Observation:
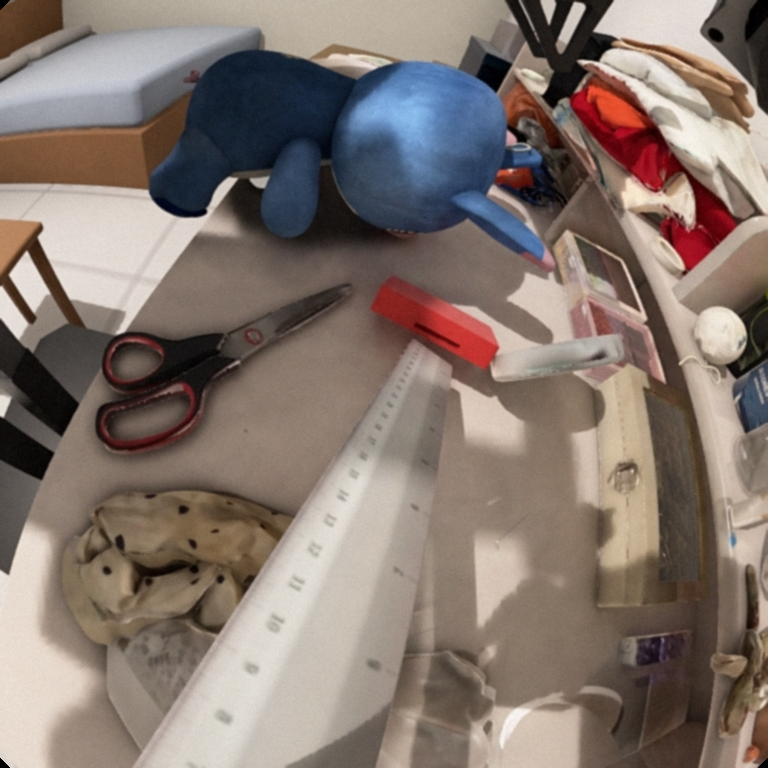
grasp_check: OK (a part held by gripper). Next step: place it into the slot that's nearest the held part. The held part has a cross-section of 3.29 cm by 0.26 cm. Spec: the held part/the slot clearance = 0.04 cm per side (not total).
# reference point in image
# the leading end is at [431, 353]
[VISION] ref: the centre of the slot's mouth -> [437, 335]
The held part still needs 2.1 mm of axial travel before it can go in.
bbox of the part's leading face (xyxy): [410, 337, 452, 369]
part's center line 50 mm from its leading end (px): [423, 376]
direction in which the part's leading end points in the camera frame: [0.21, -0.33, 0.92]
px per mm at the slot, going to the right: 1.5
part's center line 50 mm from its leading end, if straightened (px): [428, 383]
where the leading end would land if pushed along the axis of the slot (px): [431, 352]
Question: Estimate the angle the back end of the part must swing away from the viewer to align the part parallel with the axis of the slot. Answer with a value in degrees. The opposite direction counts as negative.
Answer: +4
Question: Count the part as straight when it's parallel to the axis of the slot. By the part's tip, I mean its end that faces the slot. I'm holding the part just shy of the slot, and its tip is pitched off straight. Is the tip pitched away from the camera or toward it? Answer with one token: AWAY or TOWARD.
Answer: AWAY
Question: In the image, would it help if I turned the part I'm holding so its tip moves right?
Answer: No
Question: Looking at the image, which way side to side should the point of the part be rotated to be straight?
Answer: Left
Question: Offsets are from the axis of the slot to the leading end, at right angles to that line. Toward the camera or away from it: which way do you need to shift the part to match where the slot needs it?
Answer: Toward
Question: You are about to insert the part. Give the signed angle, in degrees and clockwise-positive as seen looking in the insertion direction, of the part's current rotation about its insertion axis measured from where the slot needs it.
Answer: +7°
